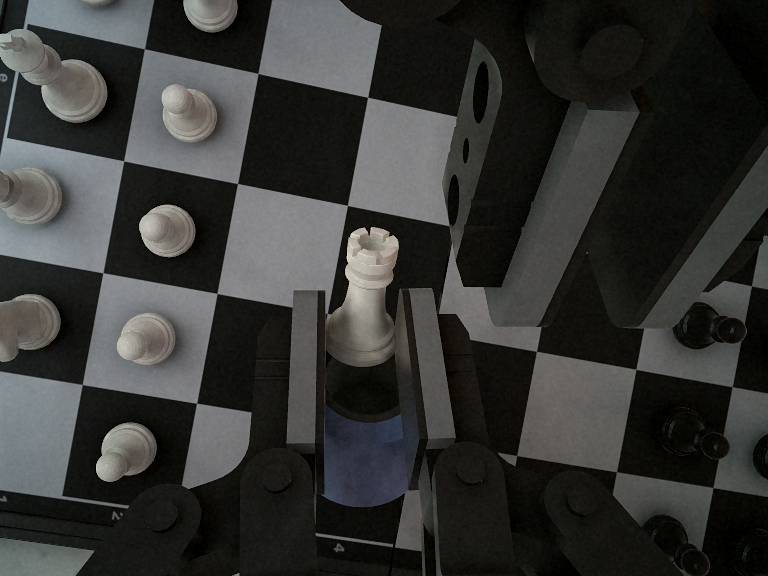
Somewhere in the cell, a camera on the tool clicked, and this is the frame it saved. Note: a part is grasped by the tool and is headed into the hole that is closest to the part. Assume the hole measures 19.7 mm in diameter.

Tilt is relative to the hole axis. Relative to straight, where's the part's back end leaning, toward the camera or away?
It's leaning away from the camera.

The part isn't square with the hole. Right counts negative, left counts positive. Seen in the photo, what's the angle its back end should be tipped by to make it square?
2°

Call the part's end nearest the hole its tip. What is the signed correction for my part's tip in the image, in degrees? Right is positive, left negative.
2°

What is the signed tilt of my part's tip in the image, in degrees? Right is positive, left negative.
-2°

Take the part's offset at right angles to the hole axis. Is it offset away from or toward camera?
Away

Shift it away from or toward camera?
Toward

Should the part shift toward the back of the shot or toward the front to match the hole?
Toward the front

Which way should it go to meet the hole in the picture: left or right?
Right

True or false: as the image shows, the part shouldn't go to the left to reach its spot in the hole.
True

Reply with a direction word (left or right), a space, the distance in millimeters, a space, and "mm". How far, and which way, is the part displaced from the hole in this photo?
left 3 mm
